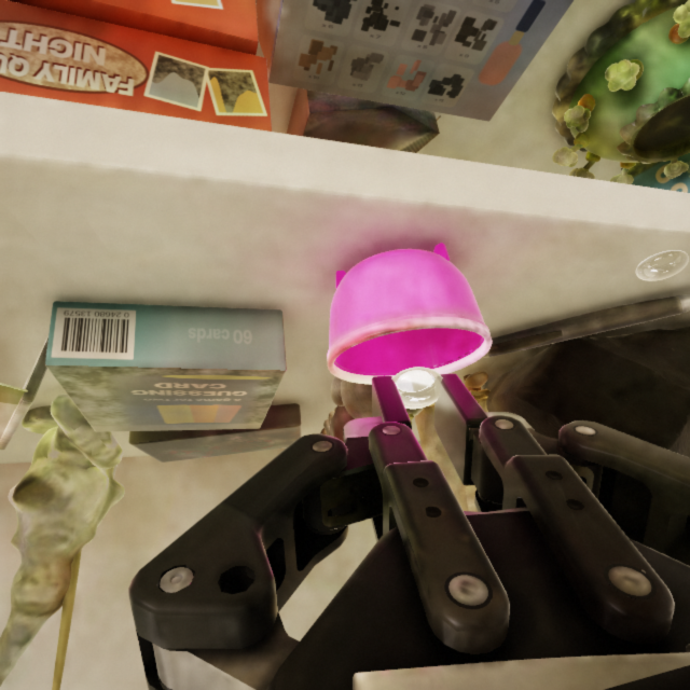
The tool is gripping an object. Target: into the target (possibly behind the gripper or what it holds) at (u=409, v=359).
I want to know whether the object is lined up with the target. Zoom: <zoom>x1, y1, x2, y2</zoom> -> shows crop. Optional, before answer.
<zoom>290, 190, 610, 510</zoom>
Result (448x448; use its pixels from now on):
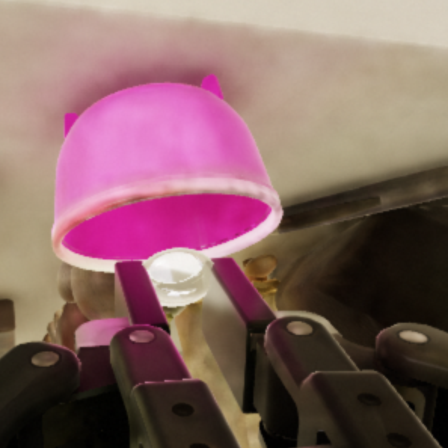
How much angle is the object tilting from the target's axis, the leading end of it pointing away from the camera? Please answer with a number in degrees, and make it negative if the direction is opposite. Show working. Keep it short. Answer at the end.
If it were straight, the object would be seen about 74° from end-on
It's seen about 53° from end-on
Its back end leans 74 - 53 = 21° closer to the camera, so its leading end points farther from the camera
=> 21
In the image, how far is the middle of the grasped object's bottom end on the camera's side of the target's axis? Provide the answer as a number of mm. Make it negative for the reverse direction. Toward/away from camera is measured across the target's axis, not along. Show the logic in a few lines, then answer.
Leading end at [174, 267], target at [166, 238]
Gap along the axis ≈ 8.1 mm
Pushed straight in, it lands at [169, 237]
Its miss has a component of 0.2 px closer to the camera
Scale that way ≈ 1.26 px/mm
Offset = 0.2 / 1.26 = 0.2 mm
=> 0.2
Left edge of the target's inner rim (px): [62, 254]
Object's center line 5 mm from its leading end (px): [177, 283]
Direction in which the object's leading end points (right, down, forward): [-0.06, -0.74, 0.67]
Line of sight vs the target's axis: 71°
